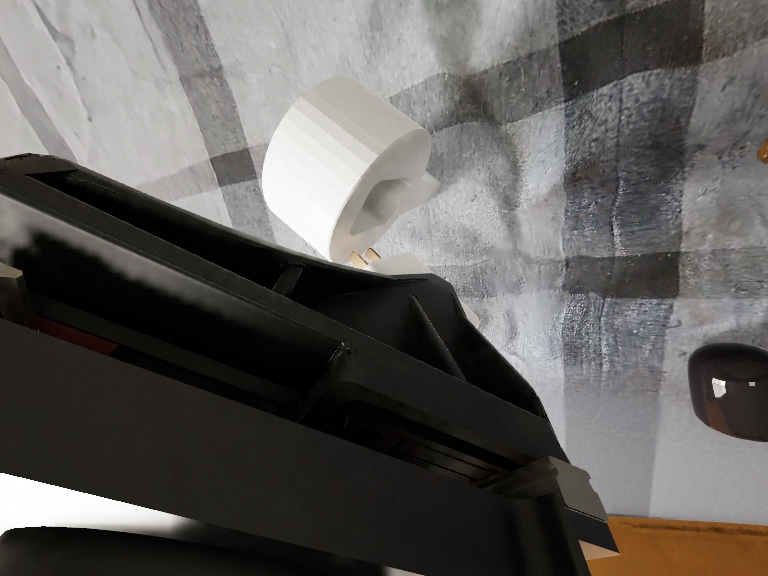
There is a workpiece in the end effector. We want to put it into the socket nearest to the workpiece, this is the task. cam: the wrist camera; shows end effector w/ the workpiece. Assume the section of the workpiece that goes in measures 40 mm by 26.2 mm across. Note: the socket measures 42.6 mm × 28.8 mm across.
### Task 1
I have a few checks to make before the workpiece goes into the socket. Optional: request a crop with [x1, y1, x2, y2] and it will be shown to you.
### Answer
[210, 170, 430, 390]
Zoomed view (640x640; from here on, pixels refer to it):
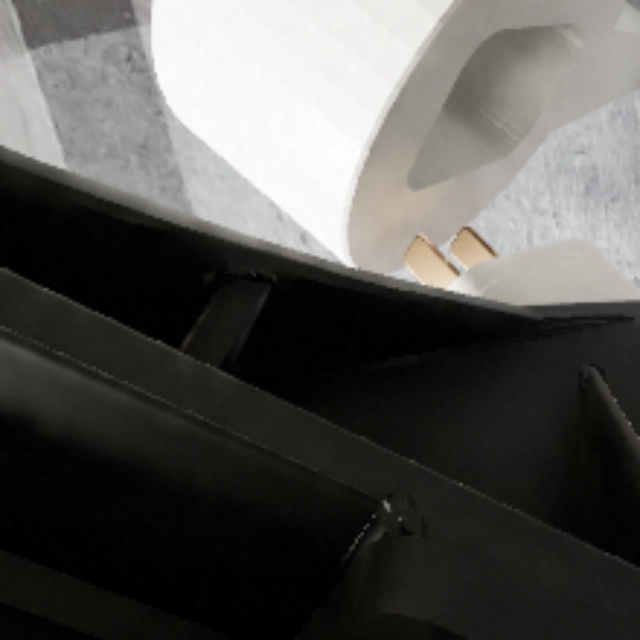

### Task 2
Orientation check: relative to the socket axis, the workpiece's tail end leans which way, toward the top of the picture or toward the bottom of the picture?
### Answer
down

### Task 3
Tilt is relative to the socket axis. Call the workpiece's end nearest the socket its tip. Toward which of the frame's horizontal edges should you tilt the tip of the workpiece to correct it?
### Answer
Toward the bottom edge

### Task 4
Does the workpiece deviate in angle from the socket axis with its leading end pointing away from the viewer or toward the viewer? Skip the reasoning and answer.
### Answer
away

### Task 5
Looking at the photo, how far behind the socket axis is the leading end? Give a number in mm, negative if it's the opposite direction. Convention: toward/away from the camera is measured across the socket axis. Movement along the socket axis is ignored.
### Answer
1.7

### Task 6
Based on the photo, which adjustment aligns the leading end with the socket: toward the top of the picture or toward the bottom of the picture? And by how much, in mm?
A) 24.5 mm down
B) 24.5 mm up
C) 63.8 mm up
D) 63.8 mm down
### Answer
B

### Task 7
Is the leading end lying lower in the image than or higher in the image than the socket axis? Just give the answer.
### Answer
lower

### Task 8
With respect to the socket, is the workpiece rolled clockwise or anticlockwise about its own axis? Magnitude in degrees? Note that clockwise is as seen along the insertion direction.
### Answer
clockwise, 2.1°

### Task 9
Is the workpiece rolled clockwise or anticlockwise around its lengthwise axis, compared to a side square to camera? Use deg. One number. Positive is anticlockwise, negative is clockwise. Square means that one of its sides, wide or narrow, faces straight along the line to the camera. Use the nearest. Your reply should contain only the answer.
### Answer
31.9
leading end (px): [435, 241]
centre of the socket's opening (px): [502, 104]
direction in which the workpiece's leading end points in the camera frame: [-0.66, -0.71, 0.25]
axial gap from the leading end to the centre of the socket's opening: 4.9 mm
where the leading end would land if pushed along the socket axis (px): [413, 223]
